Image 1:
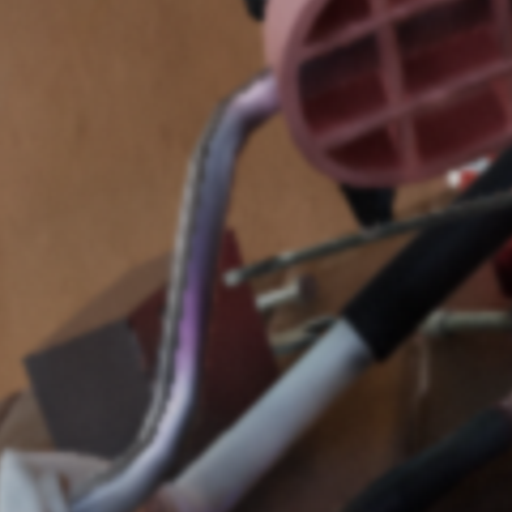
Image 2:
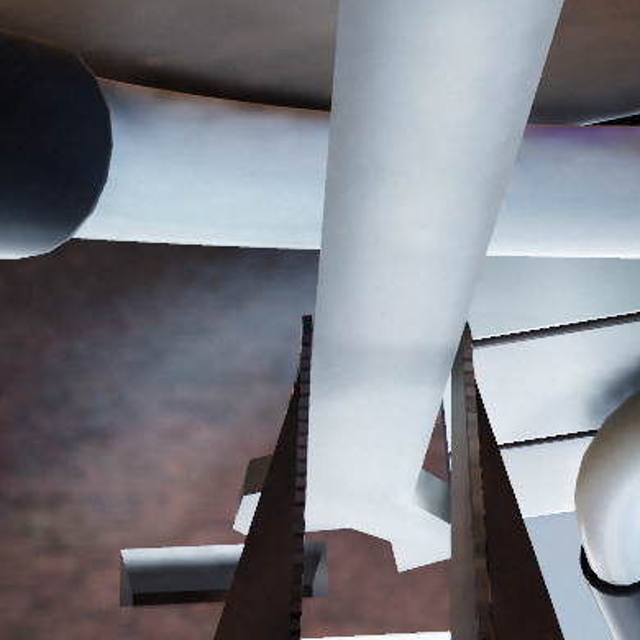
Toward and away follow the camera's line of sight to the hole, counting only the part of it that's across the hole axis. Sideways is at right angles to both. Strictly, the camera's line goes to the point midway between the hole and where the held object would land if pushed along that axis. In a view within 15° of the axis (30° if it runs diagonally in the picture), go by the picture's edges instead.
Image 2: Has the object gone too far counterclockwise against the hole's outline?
No
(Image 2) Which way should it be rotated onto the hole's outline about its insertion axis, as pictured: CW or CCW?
CCW
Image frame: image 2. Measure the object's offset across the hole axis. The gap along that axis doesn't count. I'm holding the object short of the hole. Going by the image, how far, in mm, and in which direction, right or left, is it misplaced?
14 mm, right
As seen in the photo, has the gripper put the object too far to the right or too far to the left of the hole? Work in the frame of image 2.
It has put it too far to the right.
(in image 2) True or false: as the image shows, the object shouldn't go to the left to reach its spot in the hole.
False
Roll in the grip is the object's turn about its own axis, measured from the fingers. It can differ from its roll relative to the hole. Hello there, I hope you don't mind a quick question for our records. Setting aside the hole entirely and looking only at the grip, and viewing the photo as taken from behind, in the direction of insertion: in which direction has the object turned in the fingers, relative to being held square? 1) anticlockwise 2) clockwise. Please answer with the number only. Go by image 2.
2
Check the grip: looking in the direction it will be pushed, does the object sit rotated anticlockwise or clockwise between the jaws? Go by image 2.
It sits rotated clockwise between the jaws.
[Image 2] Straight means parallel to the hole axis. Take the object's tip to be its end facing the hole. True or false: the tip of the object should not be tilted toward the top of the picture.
False
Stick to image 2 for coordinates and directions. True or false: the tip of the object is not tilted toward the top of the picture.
True
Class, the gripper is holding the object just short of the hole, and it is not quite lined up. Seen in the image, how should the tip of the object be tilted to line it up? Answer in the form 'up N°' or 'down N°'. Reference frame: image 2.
up 3°
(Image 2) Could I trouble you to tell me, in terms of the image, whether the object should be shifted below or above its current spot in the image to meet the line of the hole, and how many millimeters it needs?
Above, 4 mm
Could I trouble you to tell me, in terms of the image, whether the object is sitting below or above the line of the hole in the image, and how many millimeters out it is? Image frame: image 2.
Below, 4 mm
